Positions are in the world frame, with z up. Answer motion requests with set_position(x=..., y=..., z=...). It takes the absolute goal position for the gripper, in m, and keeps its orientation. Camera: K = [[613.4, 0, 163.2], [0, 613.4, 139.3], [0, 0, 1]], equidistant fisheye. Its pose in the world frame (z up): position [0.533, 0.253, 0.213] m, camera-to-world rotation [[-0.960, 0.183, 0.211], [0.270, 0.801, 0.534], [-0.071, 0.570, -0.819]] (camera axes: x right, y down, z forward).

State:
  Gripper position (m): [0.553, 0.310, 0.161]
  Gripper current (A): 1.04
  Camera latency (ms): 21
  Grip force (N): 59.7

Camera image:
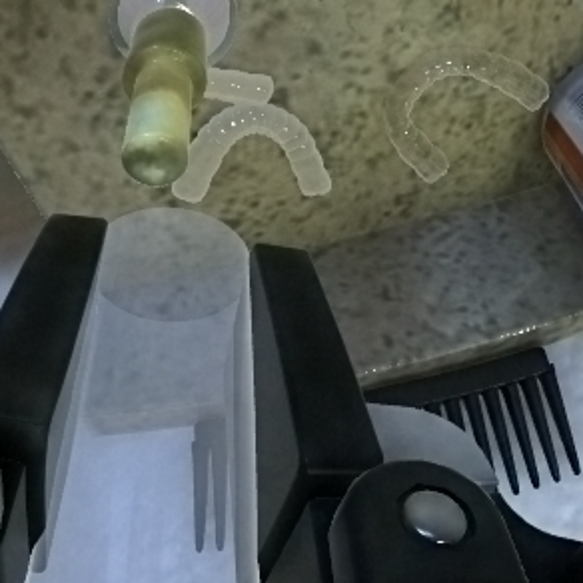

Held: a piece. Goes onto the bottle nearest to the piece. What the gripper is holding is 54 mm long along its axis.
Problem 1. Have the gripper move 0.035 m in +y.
set_position(x=0.553, y=0.345, z=0.161)
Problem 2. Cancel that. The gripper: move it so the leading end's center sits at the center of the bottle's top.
set_position(x=0.559, y=0.315, z=0.130)
